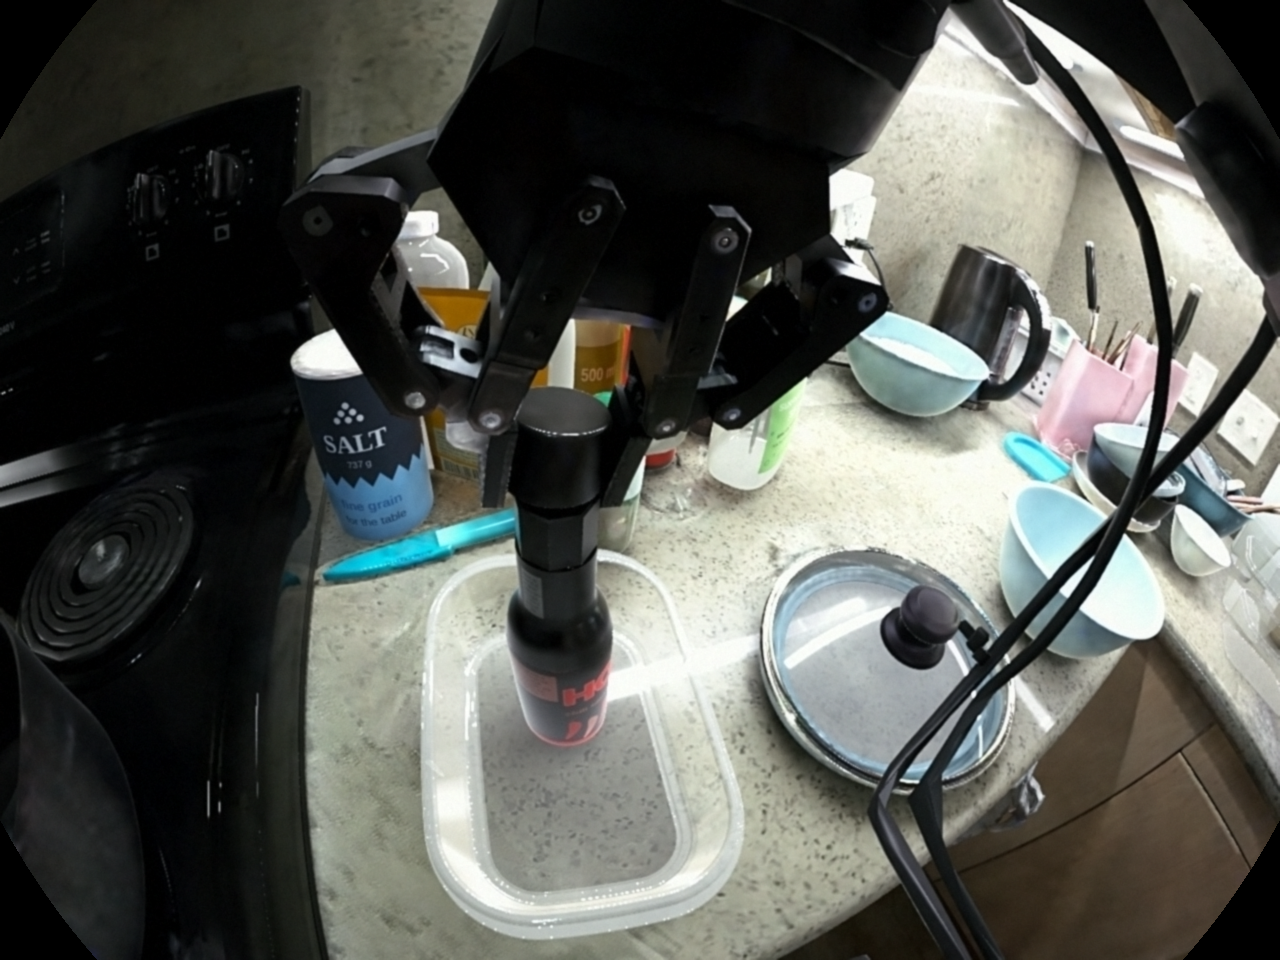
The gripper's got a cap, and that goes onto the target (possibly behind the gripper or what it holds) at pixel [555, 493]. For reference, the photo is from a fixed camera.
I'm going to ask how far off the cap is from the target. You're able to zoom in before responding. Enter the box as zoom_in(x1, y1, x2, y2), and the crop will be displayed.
zoom_in(480, 400, 640, 560)
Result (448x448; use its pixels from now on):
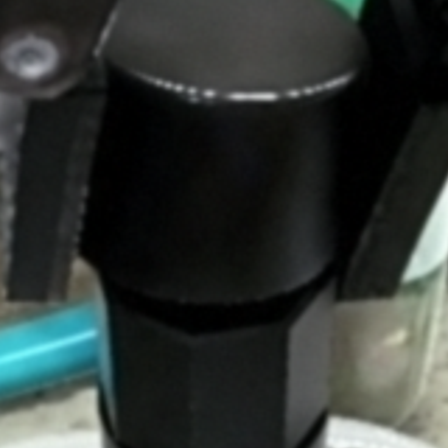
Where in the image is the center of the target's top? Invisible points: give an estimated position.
[211, 260]
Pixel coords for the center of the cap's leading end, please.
[198, 213]
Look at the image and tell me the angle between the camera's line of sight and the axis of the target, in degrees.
50°
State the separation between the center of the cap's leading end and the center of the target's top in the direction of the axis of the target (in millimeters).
3.3 mm
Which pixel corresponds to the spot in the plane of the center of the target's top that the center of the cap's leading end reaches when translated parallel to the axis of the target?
[198, 235]
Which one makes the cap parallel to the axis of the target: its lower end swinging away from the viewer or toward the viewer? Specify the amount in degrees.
away, 2°
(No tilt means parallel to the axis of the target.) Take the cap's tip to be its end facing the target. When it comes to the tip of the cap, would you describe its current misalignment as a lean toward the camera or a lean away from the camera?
Toward
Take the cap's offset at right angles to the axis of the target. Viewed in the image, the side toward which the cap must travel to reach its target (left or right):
Right
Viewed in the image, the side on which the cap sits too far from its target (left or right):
Left
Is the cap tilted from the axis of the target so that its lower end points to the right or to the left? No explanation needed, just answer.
left
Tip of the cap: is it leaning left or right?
Left.
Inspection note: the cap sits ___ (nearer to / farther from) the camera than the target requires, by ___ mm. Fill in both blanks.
Farther from, 4.6 mm
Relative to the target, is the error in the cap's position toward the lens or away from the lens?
Away from the lens
